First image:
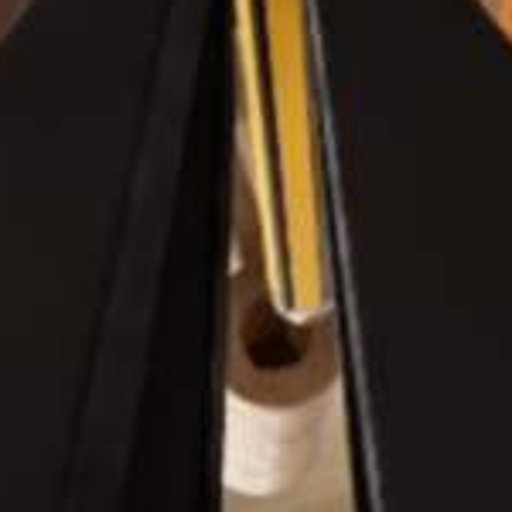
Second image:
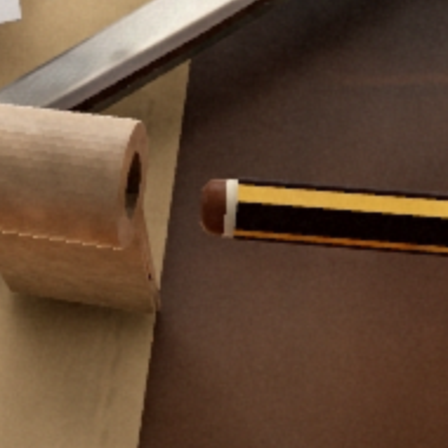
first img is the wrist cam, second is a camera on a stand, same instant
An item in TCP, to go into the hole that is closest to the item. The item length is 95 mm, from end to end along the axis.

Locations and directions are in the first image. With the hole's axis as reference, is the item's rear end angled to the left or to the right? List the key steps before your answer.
Leading end at (304, 297)
30 mm back along its center line: (290, 133)
If it were straight, that would be at (334, 148)
The difference has a component of 45.9 px to the left
At about 11.25 px/mm, that's 45.9 / 11.25 = 4.1 mm
Its rear end leans asin(4.1 / 30) = 8° that way, so its leading end points to the right
Answer: Left
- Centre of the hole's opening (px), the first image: (276, 330)
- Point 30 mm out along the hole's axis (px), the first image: (301, 191)
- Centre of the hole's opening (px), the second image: (133, 185)
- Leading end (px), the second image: (200, 205)
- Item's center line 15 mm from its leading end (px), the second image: (331, 216)
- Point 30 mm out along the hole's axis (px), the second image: (389, 220)
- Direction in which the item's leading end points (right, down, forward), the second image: [-0.99, -0.08, 0.07]
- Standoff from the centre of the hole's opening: 8.6 mm
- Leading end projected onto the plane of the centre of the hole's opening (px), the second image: (128, 195)
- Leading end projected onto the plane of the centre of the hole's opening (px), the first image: (297, 333)
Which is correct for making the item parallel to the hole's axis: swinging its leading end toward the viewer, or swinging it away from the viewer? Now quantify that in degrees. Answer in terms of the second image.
7 degrees away
